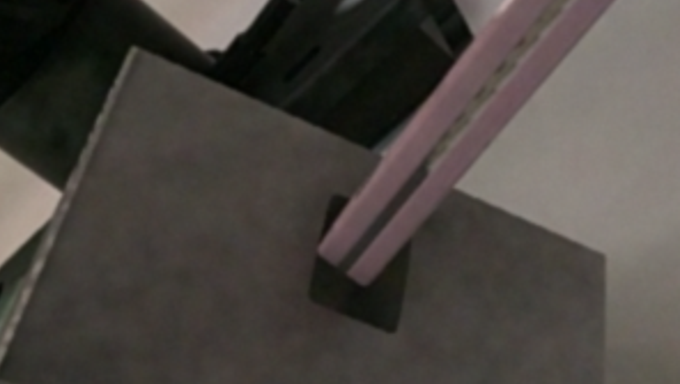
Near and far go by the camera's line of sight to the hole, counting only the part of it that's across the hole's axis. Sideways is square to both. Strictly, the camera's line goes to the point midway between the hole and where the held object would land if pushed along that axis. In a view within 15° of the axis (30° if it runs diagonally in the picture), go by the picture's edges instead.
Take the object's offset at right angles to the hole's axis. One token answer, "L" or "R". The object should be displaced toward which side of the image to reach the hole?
R
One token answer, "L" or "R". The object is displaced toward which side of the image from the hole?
L
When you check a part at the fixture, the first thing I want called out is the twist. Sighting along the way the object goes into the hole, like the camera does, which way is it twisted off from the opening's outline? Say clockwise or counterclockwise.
clockwise
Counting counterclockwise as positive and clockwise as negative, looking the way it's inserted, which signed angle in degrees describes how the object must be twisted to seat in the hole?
16°
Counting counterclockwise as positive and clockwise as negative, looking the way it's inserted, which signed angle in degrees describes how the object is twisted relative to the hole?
-16°
